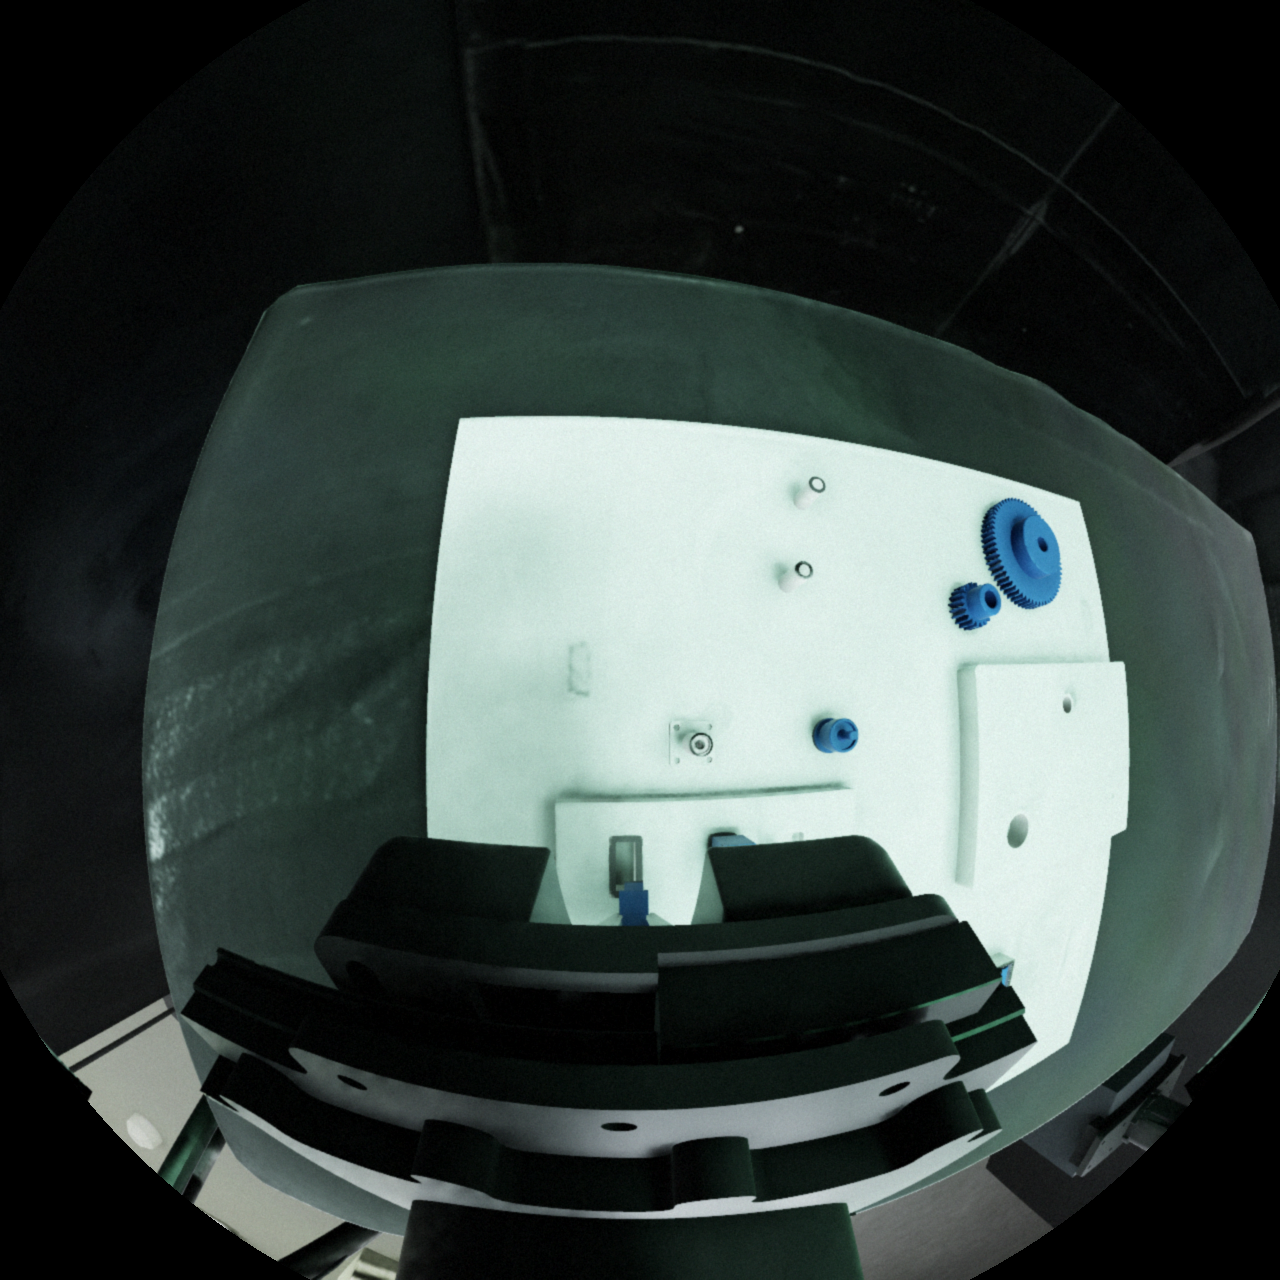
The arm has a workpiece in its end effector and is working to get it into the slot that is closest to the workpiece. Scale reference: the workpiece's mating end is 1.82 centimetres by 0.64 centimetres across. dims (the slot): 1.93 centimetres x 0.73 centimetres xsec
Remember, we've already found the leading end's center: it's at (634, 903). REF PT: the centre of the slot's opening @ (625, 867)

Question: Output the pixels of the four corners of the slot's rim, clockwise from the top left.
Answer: (615, 842), (635, 841), (636, 891), (615, 892)
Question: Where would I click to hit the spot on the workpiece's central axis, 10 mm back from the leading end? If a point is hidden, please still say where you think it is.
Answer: (634, 917)
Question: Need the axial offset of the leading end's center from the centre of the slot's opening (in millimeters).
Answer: 8.2 mm
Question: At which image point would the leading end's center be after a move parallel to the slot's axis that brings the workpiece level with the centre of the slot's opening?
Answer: (632, 896)
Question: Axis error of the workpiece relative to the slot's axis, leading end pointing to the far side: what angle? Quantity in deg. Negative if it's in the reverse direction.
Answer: -7
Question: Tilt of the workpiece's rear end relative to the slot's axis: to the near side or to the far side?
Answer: Far side
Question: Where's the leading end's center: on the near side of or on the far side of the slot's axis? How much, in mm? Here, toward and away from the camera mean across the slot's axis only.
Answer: Far side, 11.7 mm
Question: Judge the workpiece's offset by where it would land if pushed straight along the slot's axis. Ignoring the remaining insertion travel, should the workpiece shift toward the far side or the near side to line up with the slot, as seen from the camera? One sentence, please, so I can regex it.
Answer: It should shift toward the near side.
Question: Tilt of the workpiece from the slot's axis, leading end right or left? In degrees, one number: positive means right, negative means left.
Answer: 7
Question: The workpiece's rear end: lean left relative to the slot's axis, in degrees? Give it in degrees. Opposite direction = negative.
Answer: 7
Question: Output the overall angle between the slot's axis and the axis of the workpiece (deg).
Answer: 9 degrees
